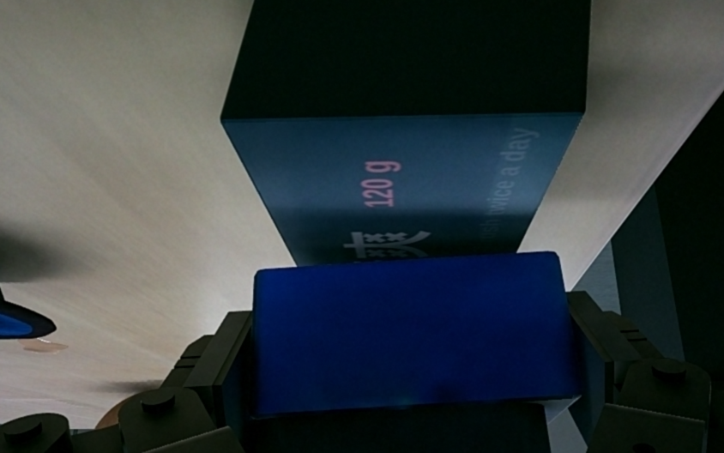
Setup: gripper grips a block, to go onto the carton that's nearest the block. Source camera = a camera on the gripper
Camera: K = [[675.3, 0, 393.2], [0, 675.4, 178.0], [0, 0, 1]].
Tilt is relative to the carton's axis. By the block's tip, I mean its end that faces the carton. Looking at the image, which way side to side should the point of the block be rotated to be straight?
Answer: Right
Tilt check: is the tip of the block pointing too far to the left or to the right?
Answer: left
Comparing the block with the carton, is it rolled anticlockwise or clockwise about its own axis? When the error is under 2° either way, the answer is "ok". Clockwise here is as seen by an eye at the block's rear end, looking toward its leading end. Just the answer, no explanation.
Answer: ok
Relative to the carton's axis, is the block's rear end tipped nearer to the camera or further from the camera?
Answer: Nearer
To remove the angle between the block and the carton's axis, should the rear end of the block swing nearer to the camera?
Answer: No
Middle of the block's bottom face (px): (405, 304)
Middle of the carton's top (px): (404, 274)
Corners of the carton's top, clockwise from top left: (213, 117), (590, 112), (479, 335), (331, 336)
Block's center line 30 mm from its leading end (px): (413, 432)
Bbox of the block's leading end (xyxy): [246, 247, 559, 344]
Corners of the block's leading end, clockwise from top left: (246, 266), (559, 247), (519, 330), (295, 344)
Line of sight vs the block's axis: 72.3°
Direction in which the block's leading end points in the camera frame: [-0.05, -0.88, 0.47]
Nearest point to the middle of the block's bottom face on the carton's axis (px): (404, 303)
